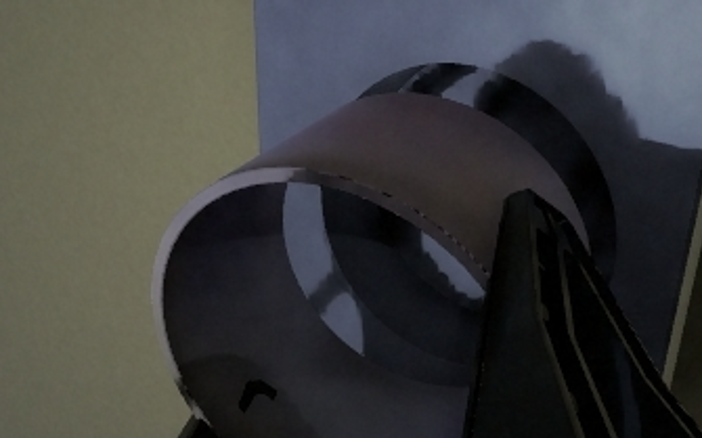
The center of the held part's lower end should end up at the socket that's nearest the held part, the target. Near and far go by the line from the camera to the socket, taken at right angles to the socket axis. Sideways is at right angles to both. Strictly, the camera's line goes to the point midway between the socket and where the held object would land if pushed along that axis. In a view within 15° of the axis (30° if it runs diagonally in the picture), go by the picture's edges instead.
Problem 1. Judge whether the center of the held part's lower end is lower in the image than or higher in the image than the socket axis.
Lower
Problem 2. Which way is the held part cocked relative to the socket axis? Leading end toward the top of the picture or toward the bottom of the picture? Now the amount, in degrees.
Up, 7 degrees
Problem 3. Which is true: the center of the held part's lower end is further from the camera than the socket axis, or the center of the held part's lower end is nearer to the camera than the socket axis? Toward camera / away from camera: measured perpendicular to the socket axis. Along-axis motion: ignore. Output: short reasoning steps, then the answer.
Leading end at [418, 255], socket at [451, 224]
Gap along the axis ≈ 14.4 mm
Pushed straight in, it lands at [444, 235]
Its miss has a component of 13.3 px further from the camera
Scale that way ≈ 3.22 px/mm
Offset = 13.3 / 3.22 = 4.1 mm
=> Further
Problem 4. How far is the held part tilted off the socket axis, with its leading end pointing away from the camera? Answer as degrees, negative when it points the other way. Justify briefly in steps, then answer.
Leading end at [418, 255]
30 mm back along its center line: [367, 321]
If it were straight, that would be at [352, 308]
The difference has a component of 2.9 px nearer to the camera
At about 3.51 px/mm, that's 2.9 / 3.51 = 0.8 mm
Its back end leans asin(0.8 / 30) = 2° that way, so its leading end points further from the camera
=> 2
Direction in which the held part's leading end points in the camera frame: [0.41, -0.39, 0.83]
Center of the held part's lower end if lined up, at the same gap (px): [426, 243]
